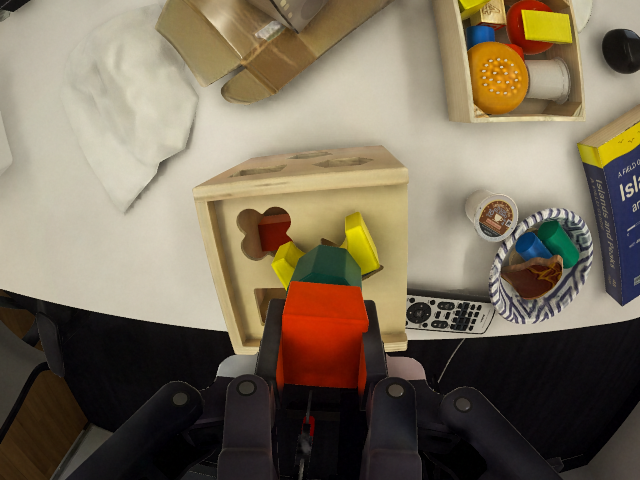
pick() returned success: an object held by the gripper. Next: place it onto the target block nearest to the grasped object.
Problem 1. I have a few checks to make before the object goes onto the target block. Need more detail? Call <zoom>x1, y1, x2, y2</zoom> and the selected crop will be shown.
<zoom>230, 180, 430, 380</zoom>
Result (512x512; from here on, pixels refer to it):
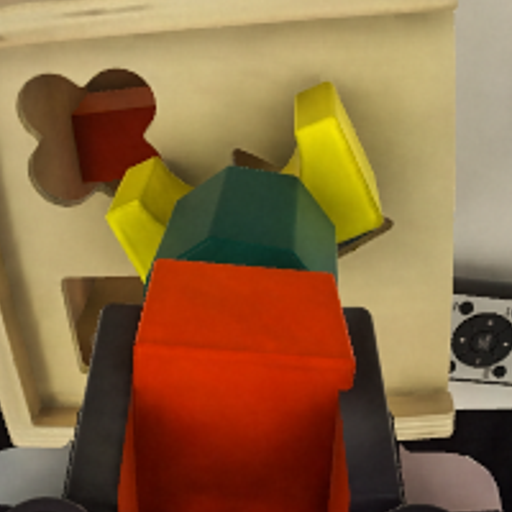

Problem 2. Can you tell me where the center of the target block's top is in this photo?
(236, 330)

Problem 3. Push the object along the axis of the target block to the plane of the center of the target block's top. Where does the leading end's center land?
(246, 277)

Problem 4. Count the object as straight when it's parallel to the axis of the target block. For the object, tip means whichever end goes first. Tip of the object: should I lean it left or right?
Right.

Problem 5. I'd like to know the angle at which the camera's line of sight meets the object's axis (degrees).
29 degrees

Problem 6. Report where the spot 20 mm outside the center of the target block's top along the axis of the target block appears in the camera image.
(227, 394)

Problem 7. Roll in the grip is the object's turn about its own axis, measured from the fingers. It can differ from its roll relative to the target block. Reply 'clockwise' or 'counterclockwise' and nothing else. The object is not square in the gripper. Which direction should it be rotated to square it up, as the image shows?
counterclockwise

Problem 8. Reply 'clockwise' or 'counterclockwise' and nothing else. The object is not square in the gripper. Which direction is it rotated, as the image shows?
clockwise

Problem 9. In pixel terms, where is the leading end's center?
(237, 346)

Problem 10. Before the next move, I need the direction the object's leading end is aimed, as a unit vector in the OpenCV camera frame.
[0.01, -0.27, 0.96]

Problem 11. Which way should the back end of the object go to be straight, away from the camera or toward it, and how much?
Away from the camera, 6 degrees.

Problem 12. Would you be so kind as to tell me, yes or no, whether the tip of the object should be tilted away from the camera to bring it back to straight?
No

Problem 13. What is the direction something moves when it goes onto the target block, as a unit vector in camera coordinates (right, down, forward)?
[0.08, -0.37, 0.92]

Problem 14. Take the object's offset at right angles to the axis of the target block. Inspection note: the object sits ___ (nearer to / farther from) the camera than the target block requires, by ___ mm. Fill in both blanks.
Nearer to, 12.3 mm

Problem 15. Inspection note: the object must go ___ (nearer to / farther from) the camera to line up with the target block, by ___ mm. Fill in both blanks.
Farther from, 12.3 mm
